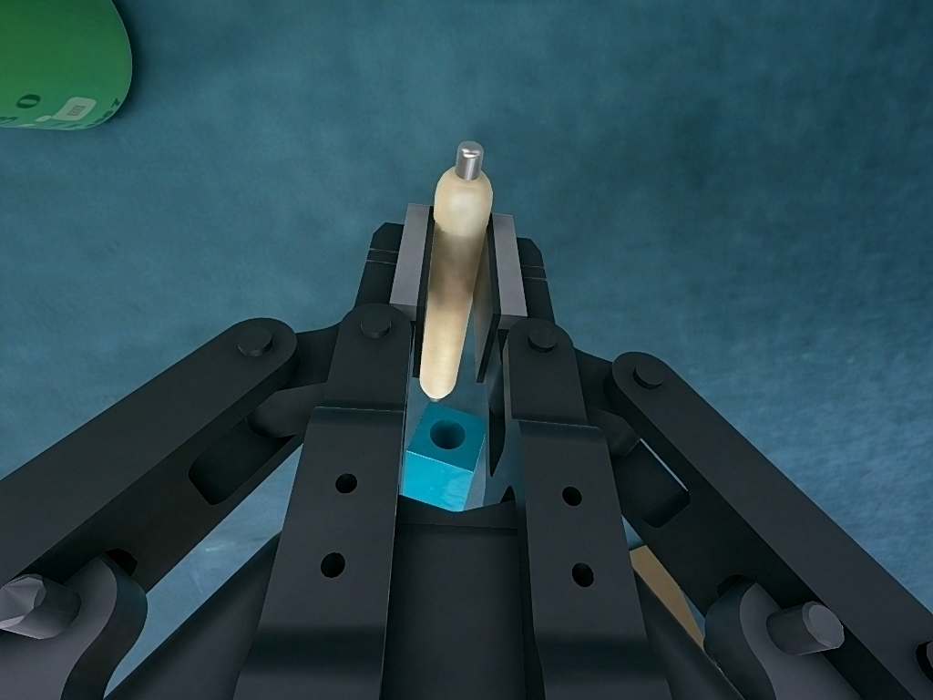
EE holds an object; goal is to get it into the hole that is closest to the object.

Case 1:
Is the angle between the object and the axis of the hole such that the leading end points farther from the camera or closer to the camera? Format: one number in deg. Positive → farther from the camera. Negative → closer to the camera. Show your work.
Leading end at (435, 398)
50 mm back along its center line: (447, 309)
If it were straight, that would be at (450, 291)
The difference has a component of 16.4 px closer to the camera
At about 2.08 px/mm, that's 16.4 / 2.08 = 7.9 mm
Its back end leans asin(7.9 / 50) = 9° that way, so its leading end points farther from the camera
Answer: 9
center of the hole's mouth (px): (447, 434)
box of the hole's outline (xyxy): [429, 419, 465, 449]
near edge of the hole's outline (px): (445, 449)
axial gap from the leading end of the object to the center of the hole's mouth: 18.9 mm
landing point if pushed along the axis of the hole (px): (430, 428)
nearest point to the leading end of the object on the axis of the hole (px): (453, 404)
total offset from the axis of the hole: 7.2 mm
